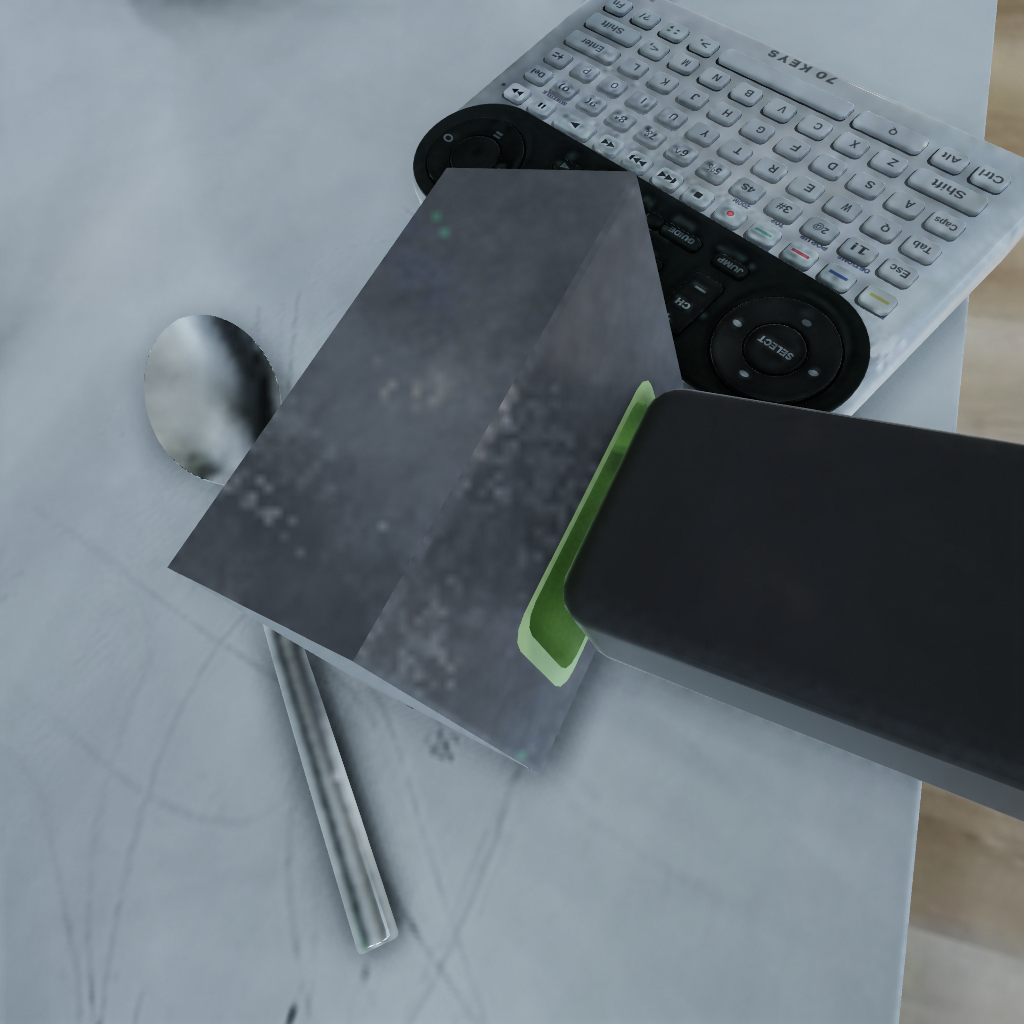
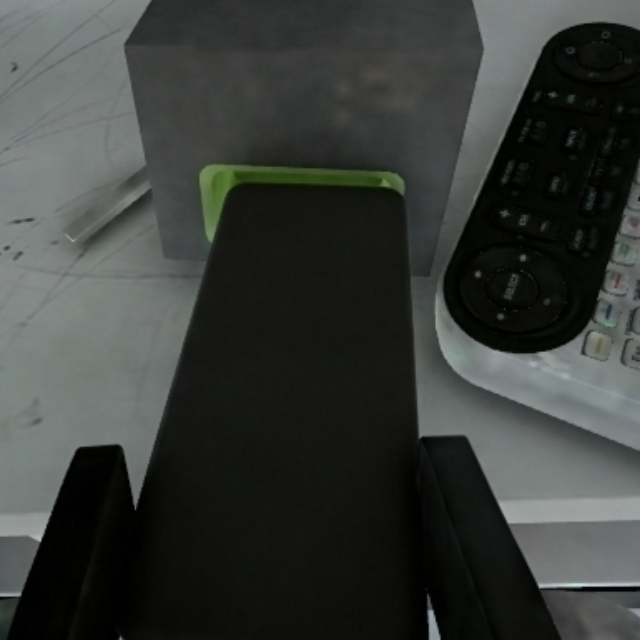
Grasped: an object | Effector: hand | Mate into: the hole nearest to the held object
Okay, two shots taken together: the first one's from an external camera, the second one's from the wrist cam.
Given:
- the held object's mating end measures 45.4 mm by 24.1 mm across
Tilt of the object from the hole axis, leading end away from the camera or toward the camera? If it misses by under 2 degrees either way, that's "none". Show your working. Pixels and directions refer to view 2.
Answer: Leading end at (314, 215)
50 mm back along its center line: (298, 362)
If it were straight, that would be at (297, 365)
The difference has a component of 2.9 px toward the camera
At about 2.91 px/mm, that's 2.9 / 2.91 = 1.0 mm
Its back end leans asin(1.0 / 50) = 1° that way, so its leading end points away from the camera
Final answer: none
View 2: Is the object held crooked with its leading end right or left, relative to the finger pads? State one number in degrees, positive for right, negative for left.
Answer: 8
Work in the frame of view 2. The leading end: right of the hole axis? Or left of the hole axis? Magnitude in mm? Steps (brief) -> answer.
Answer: Leading end at (314, 215), hole at (298, 212)
Gap along the axis ≈ 1.0 mm
Pushed straight in, it lands at (315, 213)
Its miss has a component of 16.4 px right
Scale that way ≈ 3.78 px/mm
Offset = 16.4 / 3.78 = 4.3 mm
Final answer: Right, 4.3 mm
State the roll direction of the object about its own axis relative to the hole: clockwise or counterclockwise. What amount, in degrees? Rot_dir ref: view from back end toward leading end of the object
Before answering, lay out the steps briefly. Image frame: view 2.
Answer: Across its leading end, its midline runs from (238, 212) to (394, 219)
Matched to the hole, that would run from (238, 211) to (394, 220)
So it's rolled about 0°
Final answer: 0 degrees
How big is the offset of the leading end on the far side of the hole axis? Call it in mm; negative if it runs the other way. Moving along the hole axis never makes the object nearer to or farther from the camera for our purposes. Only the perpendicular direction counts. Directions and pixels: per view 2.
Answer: -0.3
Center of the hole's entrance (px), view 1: (603, 535)
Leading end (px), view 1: (618, 516)
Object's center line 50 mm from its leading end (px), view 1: (936, 603)
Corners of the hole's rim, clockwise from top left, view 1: (641, 389), (664, 466), (567, 674), (523, 626)
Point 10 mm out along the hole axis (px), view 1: (656, 551)
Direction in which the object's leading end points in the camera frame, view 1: [-0.82, -0.25, 0.51]
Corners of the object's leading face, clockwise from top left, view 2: (236, 177), (399, 184), (389, 251), (240, 243)
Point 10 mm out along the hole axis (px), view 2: (295, 237)
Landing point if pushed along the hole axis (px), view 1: (613, 514)
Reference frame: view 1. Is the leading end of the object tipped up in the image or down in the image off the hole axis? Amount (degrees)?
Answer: Down, 1 degree
